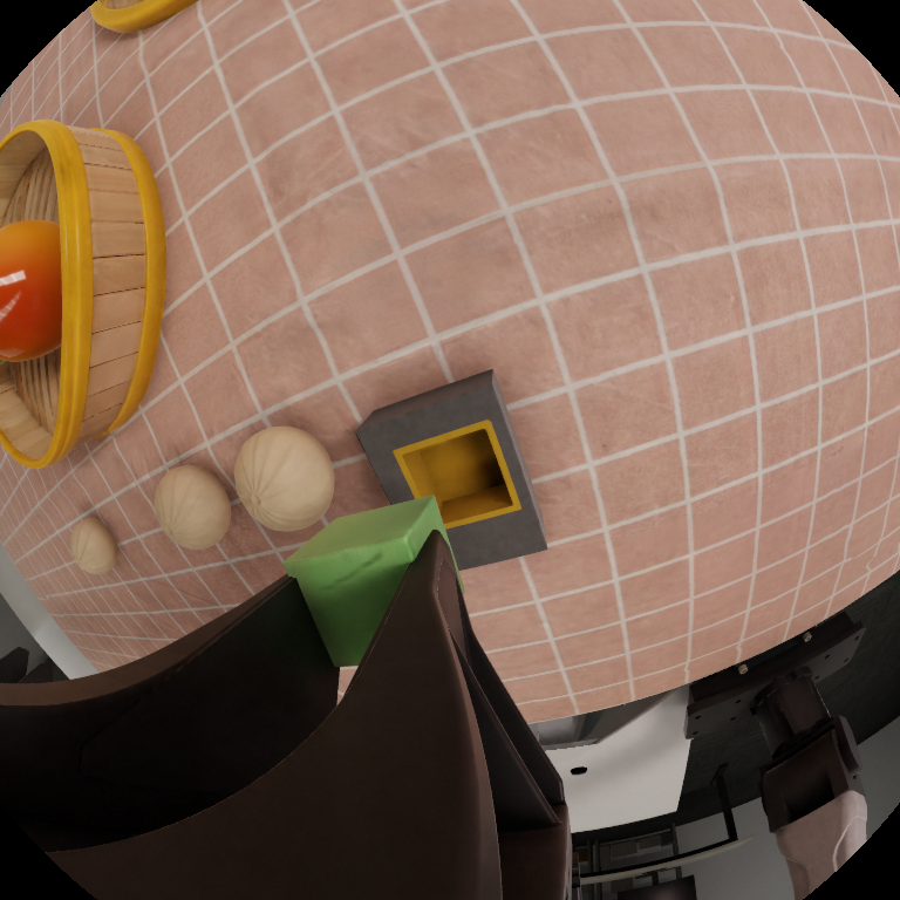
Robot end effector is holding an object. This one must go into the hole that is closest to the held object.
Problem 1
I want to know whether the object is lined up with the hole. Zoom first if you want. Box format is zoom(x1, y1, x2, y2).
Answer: zoom(220, 350, 630, 760)
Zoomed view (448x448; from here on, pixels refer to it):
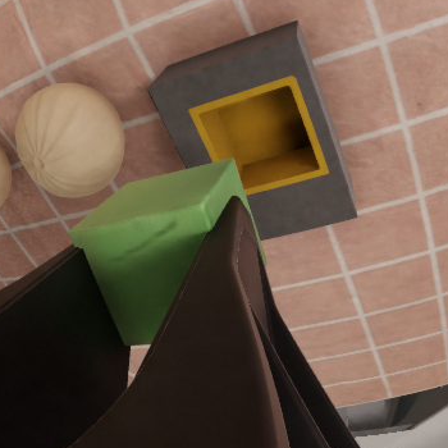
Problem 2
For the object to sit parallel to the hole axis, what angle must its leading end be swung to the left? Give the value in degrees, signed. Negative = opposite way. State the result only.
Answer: 3
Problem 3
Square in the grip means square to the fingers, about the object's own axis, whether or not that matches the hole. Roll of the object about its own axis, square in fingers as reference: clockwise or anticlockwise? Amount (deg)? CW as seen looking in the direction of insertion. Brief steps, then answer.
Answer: Across its leading end, its midline runs from [145, 233] to [251, 212]
Square in the fingers, that would run from [145, 232] to [252, 214]
So it's rolled about 2° anticlockwise
Answer: 2 degrees anticlockwise
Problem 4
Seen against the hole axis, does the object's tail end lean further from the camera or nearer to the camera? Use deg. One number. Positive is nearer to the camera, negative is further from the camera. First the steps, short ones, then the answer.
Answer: Leading end at [196, 224]
30 mm back along its center line: [166, 280]
If it were straight, that would be at [170, 300]
The difference has a component of 16.3 px nearer to the camera
At about 2.59 px/mm, that's 16.3 / 2.59 = 6.3 mm
Its tail end leans asin(6.3 / 30) = 12° that way, so its leading end points further from the camera
Answer: 12
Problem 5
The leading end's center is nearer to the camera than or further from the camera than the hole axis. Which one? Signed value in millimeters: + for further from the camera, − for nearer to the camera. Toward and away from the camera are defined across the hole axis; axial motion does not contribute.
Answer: 8.4
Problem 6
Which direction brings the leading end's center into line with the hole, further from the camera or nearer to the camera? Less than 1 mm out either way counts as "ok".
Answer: Nearer
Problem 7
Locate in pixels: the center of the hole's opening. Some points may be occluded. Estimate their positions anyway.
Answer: [260, 142]
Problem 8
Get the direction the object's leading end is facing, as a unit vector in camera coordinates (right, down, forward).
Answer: [0.12, -0.20, 0.97]
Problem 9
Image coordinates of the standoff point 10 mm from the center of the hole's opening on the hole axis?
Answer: [257, 156]
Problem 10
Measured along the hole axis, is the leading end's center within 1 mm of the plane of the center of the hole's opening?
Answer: No
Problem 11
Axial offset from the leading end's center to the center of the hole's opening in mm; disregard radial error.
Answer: 43.3 mm
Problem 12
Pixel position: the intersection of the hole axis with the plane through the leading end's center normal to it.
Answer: [245, 215]
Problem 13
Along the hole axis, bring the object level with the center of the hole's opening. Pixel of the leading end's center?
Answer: [221, 151]
